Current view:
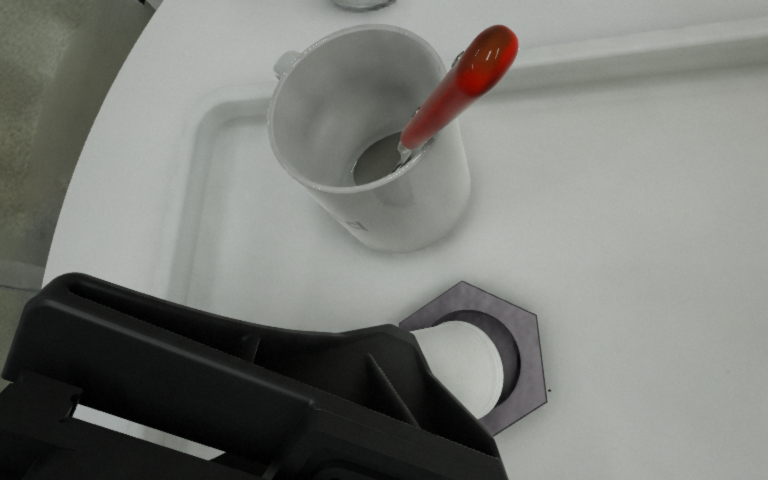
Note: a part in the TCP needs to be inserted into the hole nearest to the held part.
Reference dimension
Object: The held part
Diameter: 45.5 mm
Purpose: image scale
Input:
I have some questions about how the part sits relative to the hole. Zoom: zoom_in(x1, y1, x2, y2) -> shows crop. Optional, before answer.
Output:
zoom_in(400, 180, 650, 430)
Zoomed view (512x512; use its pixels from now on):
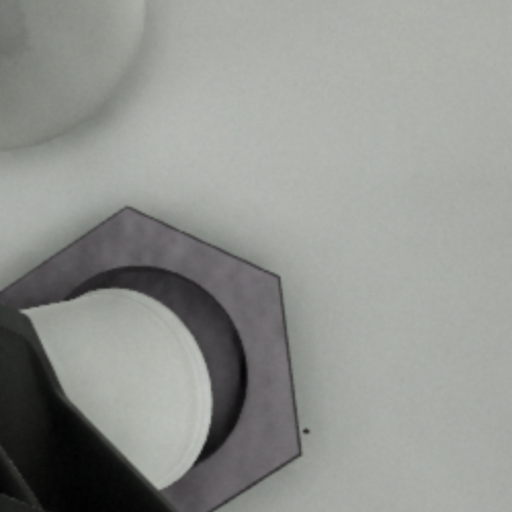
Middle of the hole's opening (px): (139, 369)
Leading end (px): (121, 388)
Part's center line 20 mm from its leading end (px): (72, 399)
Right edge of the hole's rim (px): (247, 368)
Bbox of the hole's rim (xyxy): [38, 265, 246, 478]
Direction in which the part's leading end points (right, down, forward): [0.65, 0.10, 0.75]
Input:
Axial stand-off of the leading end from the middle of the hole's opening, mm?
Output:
Unclear when looking along the axis: roughly 9 to 34 mm. A side view would settle it.
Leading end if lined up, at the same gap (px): (133, 368)
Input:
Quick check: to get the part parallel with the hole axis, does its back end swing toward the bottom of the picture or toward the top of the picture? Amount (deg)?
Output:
Up, 6°
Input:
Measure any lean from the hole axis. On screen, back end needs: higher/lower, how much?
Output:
Higher, 6°
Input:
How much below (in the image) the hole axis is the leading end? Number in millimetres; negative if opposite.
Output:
4.6
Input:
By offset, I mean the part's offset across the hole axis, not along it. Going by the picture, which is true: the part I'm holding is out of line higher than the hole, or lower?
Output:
lower
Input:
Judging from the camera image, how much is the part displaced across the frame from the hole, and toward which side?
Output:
3.0 mm toward the left
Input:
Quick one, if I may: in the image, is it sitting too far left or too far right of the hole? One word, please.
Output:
left
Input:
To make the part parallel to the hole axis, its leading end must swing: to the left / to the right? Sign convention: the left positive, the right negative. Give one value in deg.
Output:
25
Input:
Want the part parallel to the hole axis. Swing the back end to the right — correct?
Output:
Yes
